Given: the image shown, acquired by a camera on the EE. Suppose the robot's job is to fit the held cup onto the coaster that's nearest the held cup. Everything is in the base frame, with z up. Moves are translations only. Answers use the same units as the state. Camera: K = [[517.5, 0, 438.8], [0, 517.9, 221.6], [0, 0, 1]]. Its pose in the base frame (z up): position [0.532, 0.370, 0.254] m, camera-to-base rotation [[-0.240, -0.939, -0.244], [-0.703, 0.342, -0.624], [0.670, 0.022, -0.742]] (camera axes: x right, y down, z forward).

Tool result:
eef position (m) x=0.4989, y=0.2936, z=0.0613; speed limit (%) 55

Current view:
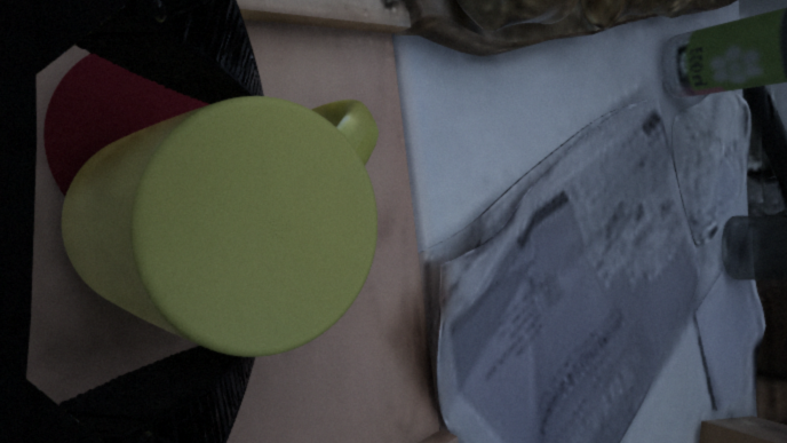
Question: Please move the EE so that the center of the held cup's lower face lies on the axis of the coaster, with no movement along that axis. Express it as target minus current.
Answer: x=0.0310, y=-0.0135, z=0.0000

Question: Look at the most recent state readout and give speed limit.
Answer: 55%
